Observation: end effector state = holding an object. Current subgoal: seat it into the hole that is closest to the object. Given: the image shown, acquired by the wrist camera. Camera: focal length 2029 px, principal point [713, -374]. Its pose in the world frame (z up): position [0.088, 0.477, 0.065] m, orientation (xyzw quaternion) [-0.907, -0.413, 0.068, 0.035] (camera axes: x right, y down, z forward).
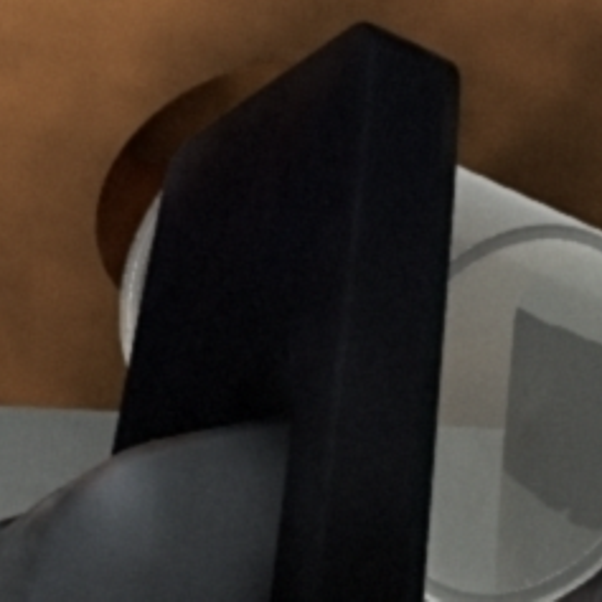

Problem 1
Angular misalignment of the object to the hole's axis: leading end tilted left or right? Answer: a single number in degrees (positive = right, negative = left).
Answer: -20

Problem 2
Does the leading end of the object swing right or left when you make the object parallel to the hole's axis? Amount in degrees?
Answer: right, 20°

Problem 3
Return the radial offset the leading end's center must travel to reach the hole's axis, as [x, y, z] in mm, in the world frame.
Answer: [-0.2, 0.3, 0.2]

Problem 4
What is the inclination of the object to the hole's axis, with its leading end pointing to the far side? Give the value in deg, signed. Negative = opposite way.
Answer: 20

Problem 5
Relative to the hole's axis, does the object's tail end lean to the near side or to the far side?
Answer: near side

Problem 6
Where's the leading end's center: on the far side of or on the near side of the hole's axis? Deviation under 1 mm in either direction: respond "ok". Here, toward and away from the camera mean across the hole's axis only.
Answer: ok

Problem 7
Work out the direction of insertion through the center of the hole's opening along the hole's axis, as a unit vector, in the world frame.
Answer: [-0.64, 0.00, -0.77]
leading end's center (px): [285, 282]
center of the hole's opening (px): [269, 202]
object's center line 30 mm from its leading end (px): [498, 400]
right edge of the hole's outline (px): [431, 152]
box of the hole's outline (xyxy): [95, 62, 432, 337]
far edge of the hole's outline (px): [299, 326]
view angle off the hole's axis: 39°
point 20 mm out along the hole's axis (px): [316, 394]
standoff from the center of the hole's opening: 8.4 mm
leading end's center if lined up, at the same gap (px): [287, 277]
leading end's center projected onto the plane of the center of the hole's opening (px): [267, 207]
